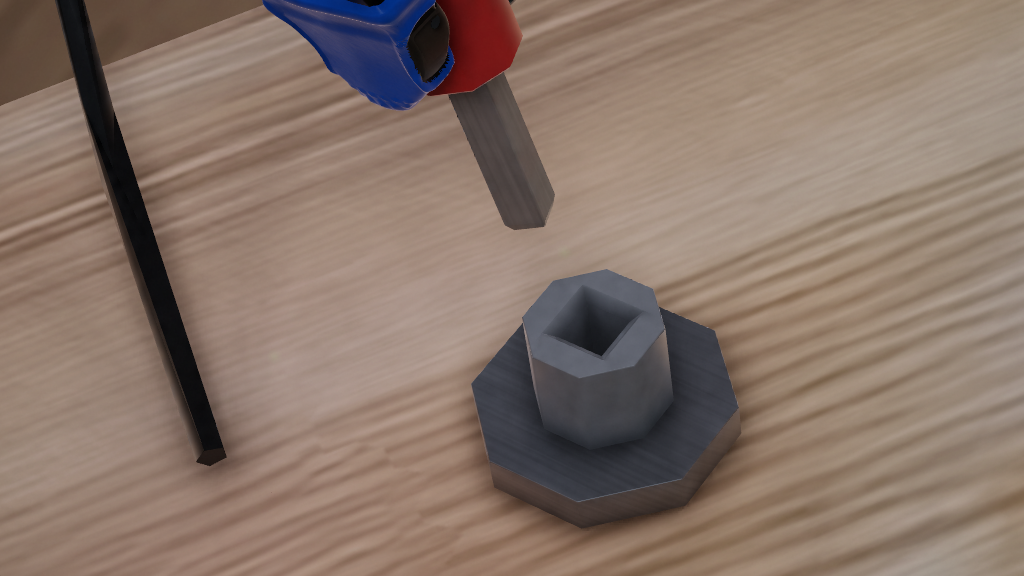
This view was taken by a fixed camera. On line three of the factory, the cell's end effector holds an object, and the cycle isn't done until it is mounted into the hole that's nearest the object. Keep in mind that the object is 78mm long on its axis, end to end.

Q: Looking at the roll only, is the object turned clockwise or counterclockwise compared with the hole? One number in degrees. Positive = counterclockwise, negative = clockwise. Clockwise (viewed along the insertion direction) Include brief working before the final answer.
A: Across its lower end, its midline runs from [514, 220] to [552, 216]
Matched to the hole, that would run from [517, 215] to [549, 221]
So it's rolled about 22° counterclockwise
Answer: 22
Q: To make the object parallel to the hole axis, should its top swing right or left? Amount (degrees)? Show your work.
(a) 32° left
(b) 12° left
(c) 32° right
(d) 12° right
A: Lower end at [533, 218]
30 mm back along its center line: [474, 81]
If it were straight, that would be at [513, 93]
The difference has a component of 37.0 px left
At about 6.06 px/mm, that's 37.0 / 6.06 = 6.1 mm
Its top leans asin(6.1 / 30) = 12° that way, so its lower end points right
Answer: d
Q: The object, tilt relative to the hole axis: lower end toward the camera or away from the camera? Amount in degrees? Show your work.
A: Lower end at [533, 218]
30 mm back along its center line: [474, 81]
If it were straight, that would be at [513, 93]
The difference has a component of 23.5 px away from the camera
At about 4.21 px/mm, that's 23.5 / 4.21 = 5.6 mm
Its top leans asin(5.6 / 30) = 11° that way, so its lower end points toward the camera
Answer: 11° toward
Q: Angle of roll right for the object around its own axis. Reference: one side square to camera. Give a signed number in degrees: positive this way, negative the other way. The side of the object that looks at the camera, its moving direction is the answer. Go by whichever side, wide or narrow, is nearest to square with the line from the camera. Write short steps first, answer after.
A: Across its lower end, its midline runs from [514, 220] to [552, 216]
Square to the camera, that would run from [514, 226] to [552, 210]
So it's rolled about 28° left
Answer: -28
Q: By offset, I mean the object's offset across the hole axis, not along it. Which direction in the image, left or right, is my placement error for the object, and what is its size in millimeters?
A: Left, 7.5 mm
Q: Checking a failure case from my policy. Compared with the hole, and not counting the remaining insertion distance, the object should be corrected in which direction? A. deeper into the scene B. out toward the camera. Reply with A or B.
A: B
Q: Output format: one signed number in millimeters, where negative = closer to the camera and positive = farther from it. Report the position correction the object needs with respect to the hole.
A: -2.7
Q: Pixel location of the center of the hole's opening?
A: [593, 322]
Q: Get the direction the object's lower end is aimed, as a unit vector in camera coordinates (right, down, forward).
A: [0.33, 0.75, 0.58]
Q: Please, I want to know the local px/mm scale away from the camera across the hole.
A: 4.2
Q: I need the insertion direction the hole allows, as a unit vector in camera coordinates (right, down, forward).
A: [0.11, 0.67, 0.74]
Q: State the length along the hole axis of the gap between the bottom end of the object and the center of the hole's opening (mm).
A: 25.7
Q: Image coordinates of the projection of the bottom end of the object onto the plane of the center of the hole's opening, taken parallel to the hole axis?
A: [549, 317]
